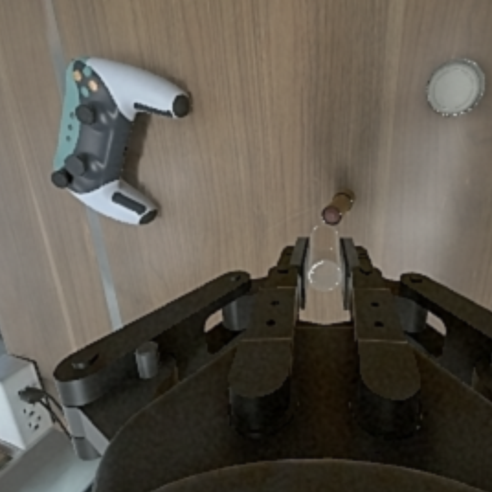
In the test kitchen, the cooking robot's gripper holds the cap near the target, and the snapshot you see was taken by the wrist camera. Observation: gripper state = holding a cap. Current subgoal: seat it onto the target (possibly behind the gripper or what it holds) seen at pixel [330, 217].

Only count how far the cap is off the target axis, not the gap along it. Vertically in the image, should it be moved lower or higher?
Higher
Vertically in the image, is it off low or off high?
Low
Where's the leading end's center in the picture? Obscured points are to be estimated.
(324, 236)
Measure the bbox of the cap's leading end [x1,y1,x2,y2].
[310, 223, 337, 249]
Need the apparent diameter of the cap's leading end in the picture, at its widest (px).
27 px
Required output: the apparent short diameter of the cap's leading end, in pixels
25 px
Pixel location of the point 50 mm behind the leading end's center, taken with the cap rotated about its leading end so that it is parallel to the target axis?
(298, 271)
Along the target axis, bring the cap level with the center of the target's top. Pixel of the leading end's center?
(330, 227)
